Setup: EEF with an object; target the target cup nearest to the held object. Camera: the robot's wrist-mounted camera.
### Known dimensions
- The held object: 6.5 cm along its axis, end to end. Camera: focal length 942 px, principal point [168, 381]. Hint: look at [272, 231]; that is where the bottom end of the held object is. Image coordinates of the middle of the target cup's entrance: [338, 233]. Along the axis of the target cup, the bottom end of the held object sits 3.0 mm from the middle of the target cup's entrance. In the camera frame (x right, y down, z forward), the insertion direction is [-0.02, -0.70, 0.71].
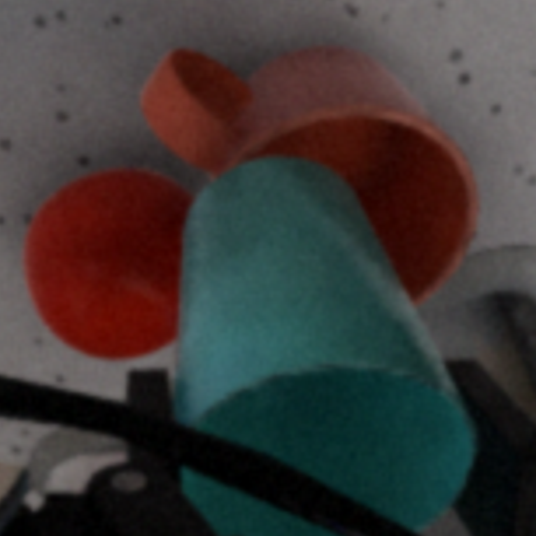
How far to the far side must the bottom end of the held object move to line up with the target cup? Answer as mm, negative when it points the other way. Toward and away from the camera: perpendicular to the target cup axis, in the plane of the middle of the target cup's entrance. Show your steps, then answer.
Leading end at [272, 231], target cup at [338, 233]
Gap along the axis ≈ 3.0 mm
Pushed straight in, it lands at [270, 223]
Its miss has a component of 24.8 px to the near side
Scale that way ≈ 3.85 px/mm
Offset = 24.8 / 3.85 = 6.4 mm
So: 6.4
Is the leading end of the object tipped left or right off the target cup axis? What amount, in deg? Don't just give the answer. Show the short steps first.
Leading end at [272, 231]
50 mm back along its center line: [306, 406]
If it were straight, that would be at [300, 406]
The difference has a component of 6.7 px right
At about 5.95 px/mm, that's 6.7 / 5.95 = 1.1 mm
Its rear end leans asin(1.1 / 50) = 1° that way, so its leading end points left
So: 1 degree left
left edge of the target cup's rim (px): [213, 261]
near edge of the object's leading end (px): [254, 156]
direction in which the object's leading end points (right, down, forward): [-0.04, -0.70, 0.71]
